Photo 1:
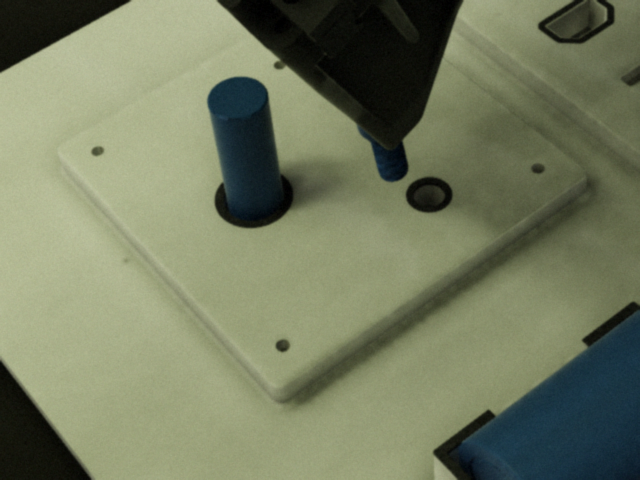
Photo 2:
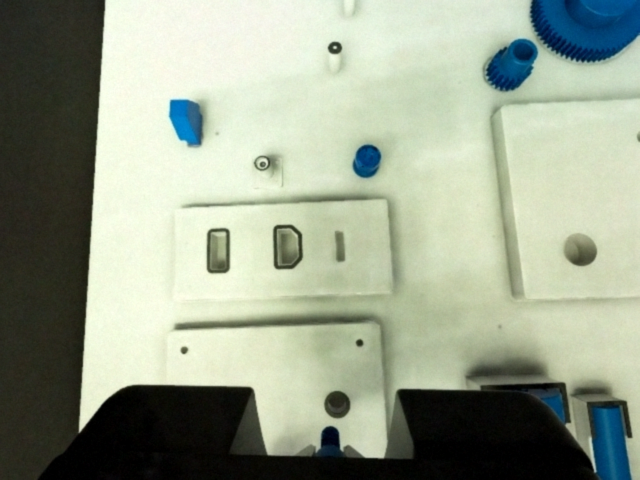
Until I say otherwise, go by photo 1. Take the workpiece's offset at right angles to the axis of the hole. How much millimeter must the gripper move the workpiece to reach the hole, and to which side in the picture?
9.4 mm to the right
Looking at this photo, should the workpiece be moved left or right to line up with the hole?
It should be moved right.
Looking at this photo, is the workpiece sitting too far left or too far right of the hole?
It's sitting too far left.
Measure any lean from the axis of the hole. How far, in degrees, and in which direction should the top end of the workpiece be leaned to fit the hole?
7° to the right
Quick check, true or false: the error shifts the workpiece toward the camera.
True
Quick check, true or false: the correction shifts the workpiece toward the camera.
False
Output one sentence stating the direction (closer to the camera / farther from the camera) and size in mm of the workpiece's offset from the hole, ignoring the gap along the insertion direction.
The workpiece is 2.5 mm closer to the camera.
